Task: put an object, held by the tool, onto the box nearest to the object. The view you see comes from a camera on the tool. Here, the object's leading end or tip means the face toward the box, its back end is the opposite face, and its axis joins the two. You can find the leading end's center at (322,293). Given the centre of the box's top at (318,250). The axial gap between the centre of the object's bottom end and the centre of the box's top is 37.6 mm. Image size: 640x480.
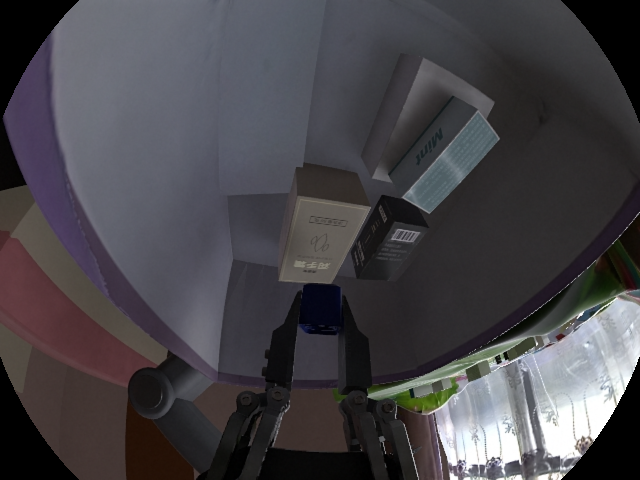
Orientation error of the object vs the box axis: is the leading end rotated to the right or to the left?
Right

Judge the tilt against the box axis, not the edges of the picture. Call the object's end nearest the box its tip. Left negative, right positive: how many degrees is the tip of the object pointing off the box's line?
11°

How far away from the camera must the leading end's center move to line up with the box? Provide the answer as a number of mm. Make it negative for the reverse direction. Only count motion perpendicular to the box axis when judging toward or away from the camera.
-0.2

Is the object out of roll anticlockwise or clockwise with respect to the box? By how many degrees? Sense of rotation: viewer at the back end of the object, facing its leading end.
Anticlockwise, 17°

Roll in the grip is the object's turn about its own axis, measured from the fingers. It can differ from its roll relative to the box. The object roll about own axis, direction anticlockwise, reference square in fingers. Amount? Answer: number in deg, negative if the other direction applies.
7

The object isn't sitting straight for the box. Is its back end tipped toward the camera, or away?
Away

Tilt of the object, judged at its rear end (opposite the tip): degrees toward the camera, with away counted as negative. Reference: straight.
-12°

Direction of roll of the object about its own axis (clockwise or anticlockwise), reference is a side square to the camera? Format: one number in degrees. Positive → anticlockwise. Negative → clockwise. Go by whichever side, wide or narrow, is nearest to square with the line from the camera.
2

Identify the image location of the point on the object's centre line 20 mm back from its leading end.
(320,323)

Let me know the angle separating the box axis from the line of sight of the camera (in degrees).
50°

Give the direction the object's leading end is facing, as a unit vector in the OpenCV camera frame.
[0.07, -0.87, 0.49]

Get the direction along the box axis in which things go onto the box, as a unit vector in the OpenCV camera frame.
[-0.10, -0.74, 0.67]

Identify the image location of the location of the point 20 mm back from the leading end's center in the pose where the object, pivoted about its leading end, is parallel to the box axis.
(326,321)

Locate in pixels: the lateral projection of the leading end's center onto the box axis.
(323,293)

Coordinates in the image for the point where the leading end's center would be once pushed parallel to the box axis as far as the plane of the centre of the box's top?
(317,250)

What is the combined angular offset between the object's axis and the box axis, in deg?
16°
